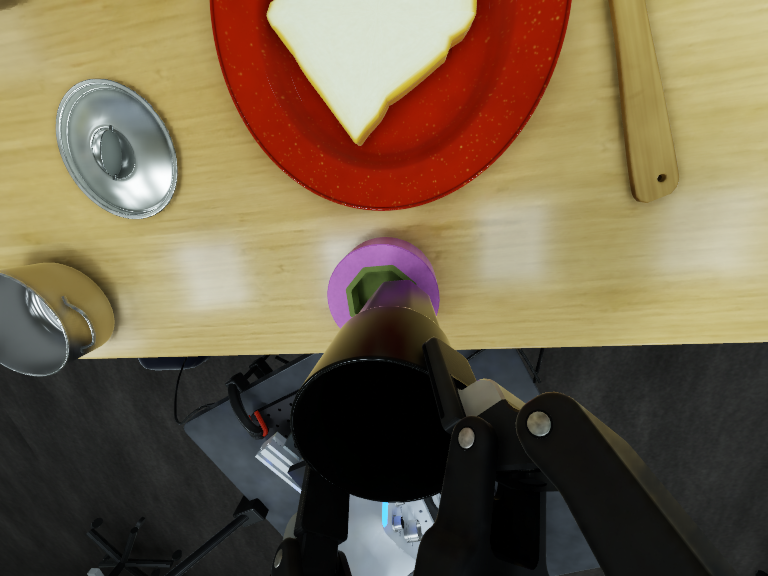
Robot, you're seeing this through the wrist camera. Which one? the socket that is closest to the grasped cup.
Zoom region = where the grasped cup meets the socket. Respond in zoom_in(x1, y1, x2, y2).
zoom_in(210, 240, 520, 550)
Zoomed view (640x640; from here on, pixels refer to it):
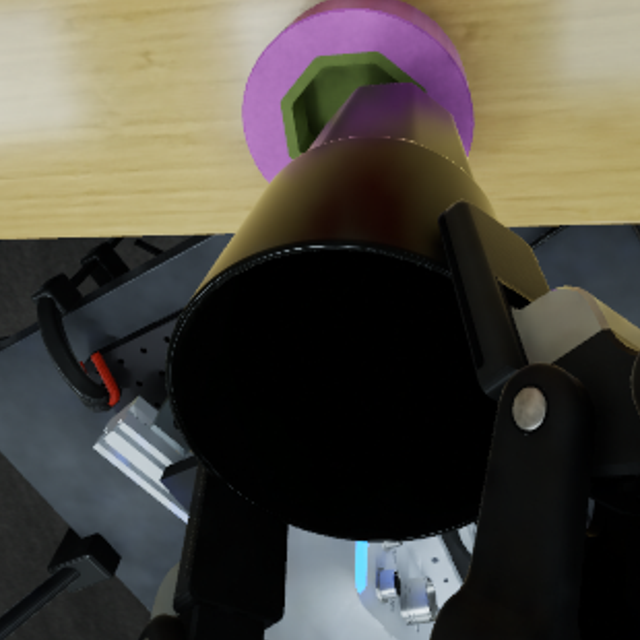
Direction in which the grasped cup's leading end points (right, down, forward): [0.11, -0.33, 0.94]
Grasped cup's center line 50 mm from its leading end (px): [382, 204]
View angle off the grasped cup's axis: 23.9 deg
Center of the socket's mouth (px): [355, 124]
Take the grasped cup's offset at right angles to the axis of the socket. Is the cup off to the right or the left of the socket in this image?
The right
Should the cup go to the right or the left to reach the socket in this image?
The left
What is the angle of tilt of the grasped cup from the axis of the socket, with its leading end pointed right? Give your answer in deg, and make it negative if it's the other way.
0.6
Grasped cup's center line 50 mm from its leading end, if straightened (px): [384, 203]
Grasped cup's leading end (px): [391, 142]
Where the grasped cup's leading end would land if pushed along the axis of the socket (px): [393, 123]
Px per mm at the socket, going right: 2.3
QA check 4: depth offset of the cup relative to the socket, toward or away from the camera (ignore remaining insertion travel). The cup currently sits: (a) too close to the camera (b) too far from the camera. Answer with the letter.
a
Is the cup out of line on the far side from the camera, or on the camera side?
On the camera side, 4.2 mm.
